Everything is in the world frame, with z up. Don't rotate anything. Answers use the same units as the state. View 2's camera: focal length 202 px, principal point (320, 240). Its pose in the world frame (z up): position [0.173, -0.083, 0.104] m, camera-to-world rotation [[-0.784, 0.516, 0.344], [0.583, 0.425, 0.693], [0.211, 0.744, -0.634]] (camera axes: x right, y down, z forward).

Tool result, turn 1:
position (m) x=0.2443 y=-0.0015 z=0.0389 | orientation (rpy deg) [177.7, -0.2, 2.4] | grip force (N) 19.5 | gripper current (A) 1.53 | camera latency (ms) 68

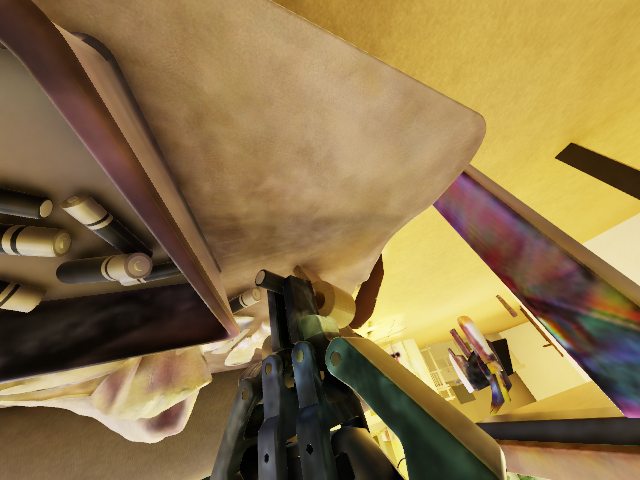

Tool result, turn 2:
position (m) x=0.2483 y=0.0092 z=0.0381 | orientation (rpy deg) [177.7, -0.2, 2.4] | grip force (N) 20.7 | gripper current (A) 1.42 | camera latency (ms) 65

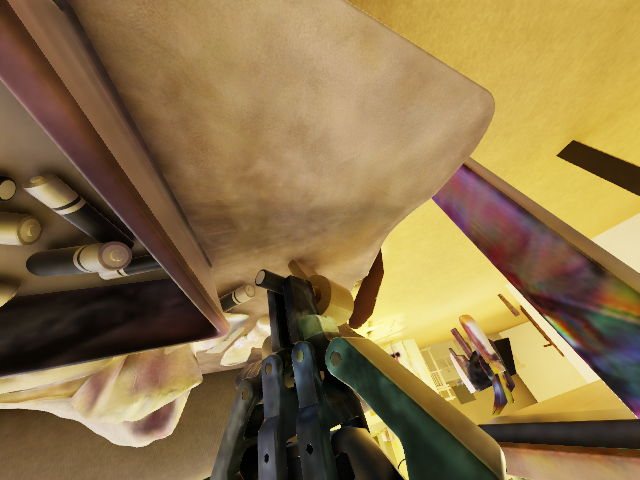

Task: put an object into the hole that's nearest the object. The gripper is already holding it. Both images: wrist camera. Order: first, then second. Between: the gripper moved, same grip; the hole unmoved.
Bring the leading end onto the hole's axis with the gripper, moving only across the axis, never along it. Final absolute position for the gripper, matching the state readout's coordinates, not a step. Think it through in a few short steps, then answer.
Now at x=0.2483 y=0.0092 z=0.0381
Move by x=-0.0003 y=0.0000 z=-0.0001
x: 0.2483 - 0.0003 = 0.2480
y: 0.0092 + 0.0000 = 0.0092
z: 0.0381 - 0.0001 = 0.0380
Answer: x=0.2480 y=0.0092 z=0.0380
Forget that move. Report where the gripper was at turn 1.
x=0.2443 y=-0.0015 z=0.0389
